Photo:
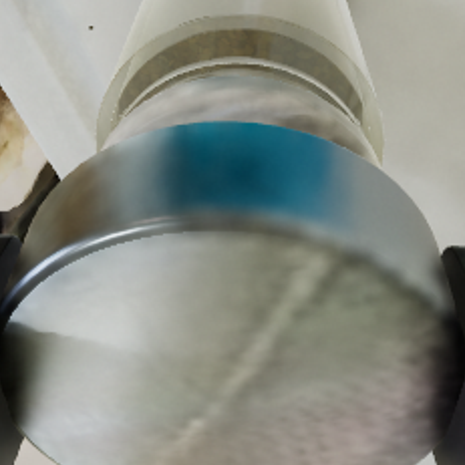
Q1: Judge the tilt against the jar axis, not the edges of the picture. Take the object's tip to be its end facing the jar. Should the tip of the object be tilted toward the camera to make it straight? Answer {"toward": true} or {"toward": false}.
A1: {"toward": false}

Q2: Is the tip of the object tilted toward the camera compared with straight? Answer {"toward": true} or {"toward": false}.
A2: {"toward": true}

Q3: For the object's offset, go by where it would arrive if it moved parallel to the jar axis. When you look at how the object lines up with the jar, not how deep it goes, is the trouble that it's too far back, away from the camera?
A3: No

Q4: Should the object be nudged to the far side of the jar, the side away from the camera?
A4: Yes
